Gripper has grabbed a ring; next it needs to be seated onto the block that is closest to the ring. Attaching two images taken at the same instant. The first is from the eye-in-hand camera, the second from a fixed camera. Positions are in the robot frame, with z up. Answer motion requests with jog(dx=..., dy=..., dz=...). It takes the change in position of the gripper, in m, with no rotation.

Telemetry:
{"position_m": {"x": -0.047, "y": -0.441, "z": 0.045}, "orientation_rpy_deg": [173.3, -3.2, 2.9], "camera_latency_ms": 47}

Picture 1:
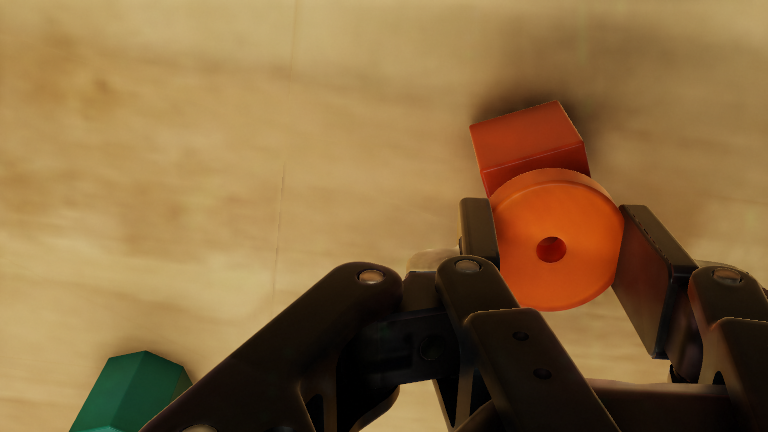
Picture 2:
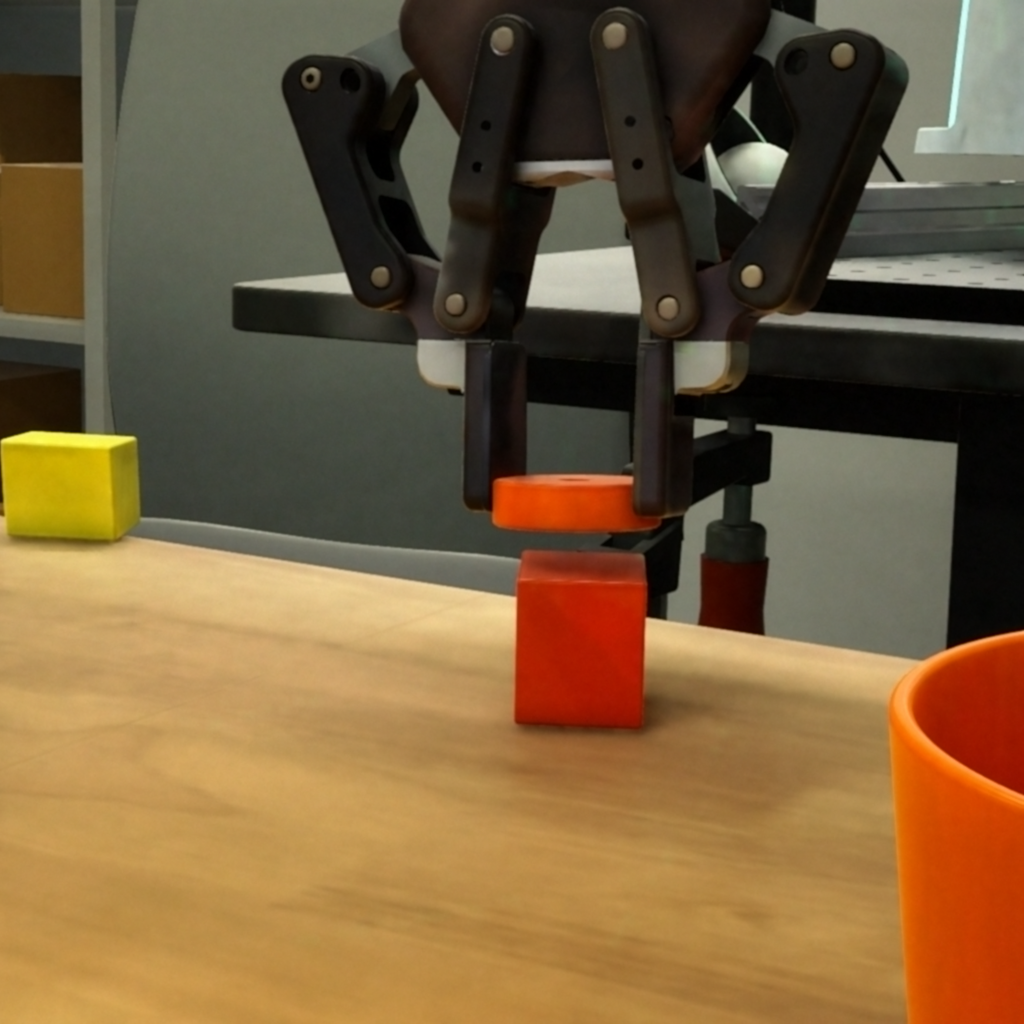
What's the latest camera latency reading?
47 ms
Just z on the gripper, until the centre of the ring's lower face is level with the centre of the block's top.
jog(dx=0.000, dy=0.000, dz=-0.009)
